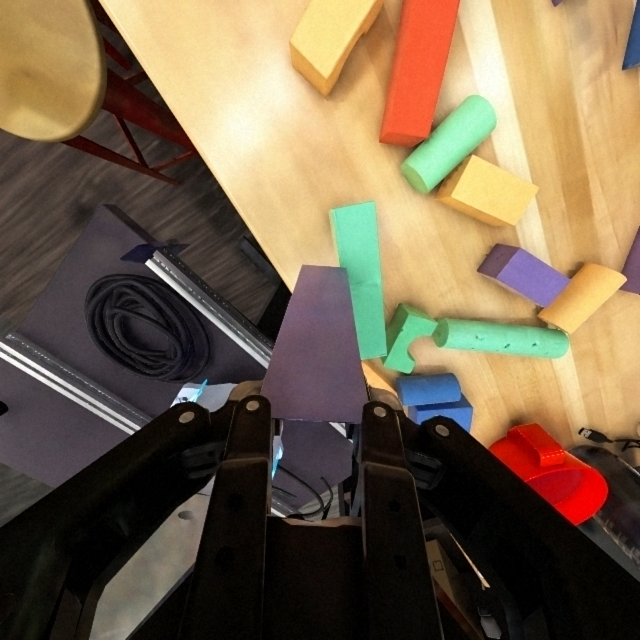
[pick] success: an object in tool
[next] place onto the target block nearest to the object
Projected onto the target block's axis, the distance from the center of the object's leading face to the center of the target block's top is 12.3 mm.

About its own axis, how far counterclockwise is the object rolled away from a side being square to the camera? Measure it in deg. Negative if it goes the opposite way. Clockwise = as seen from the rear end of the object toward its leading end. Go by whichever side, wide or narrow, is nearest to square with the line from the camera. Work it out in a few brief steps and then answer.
Across its leading end, its midline runs from (300, 303) to (341, 306)
Square to the camera, that would run from (300, 305) to (341, 305)
So it's rolled about 5° clockwise
Answer: -5
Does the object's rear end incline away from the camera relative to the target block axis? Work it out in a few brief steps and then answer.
If it were straight, the object would be seen about 19° from end-on
It's seen about 27° from end-on
Its rear end leans 27 - 19 = 8° away from the camera, so its leading end points towards the camera
Answer: Yes
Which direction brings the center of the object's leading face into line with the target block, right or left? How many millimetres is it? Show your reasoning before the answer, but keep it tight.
Leading end at (320, 305), target block at (362, 291)
Gap along the axis ≈ 12.3 mm
Pushed straight on, it lands at (320, 300)
Its miss has a component of 43.4 px left
Scale that way ≈ 1.06 px/mm
Offset = 43.4 / 1.06 = 40.9 mm
Answer: 40.9 mm right
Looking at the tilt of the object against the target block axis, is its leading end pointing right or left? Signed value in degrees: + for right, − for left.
3
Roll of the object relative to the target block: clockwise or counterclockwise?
Clockwise
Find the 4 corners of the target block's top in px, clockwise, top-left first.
(331, 208), (375, 199), (388, 356), (352, 361)
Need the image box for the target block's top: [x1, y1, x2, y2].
[331, 199, 388, 361]
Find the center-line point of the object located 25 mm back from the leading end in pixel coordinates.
(320, 319)
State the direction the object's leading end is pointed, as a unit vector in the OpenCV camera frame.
[0.00, -0.51, 0.86]
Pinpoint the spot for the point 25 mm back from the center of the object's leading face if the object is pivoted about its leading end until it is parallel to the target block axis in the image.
(320, 315)
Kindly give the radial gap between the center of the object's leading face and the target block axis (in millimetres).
41.1
